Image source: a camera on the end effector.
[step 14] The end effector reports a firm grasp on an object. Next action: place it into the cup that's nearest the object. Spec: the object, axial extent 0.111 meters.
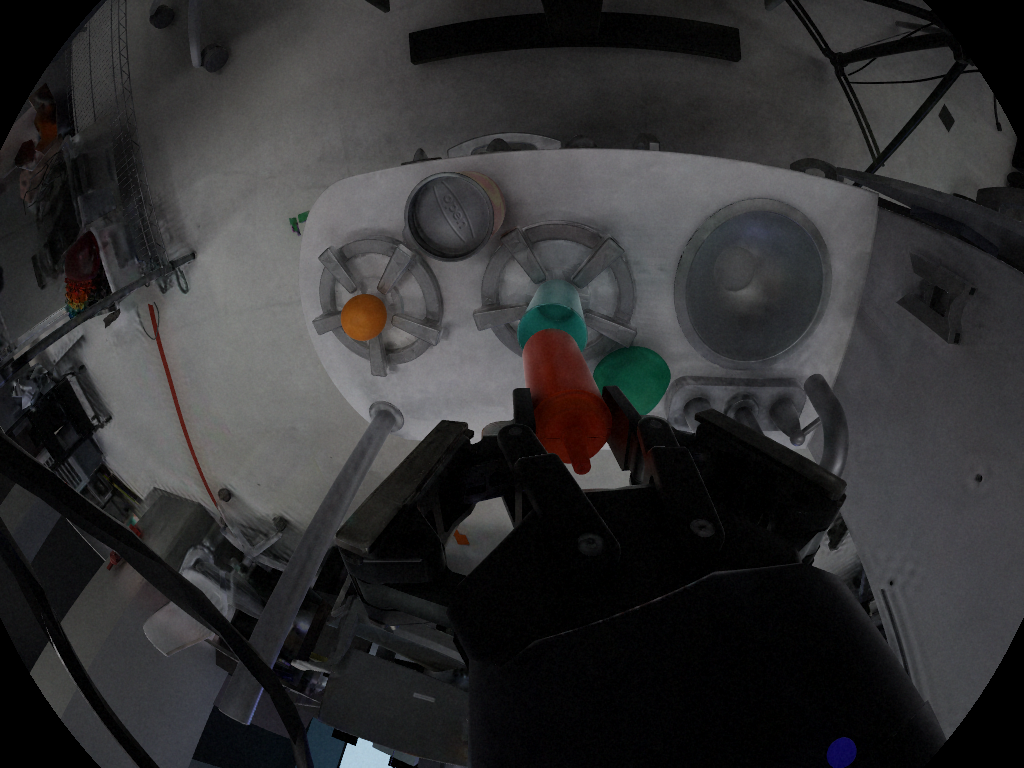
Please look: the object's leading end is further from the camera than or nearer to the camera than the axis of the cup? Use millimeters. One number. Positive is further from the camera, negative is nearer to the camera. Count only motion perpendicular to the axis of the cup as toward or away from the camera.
-2.3
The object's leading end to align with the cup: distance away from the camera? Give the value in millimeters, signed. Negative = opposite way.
2.3
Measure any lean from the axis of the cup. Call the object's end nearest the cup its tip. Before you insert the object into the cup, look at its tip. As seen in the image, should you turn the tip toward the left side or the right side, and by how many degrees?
The right side, 8 degrees
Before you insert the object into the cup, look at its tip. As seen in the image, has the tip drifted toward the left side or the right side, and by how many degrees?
The left side, 8 degrees
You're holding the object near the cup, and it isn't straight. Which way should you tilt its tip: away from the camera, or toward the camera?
toward
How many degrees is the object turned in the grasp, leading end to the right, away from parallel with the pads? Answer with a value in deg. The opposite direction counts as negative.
2
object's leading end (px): (550, 355)
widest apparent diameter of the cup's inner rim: 67 px
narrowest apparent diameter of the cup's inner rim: 60 px
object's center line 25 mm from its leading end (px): (555, 371)
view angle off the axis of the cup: 27°
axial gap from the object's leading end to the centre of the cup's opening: 30.9 mm
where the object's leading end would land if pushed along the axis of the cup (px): (553, 333)
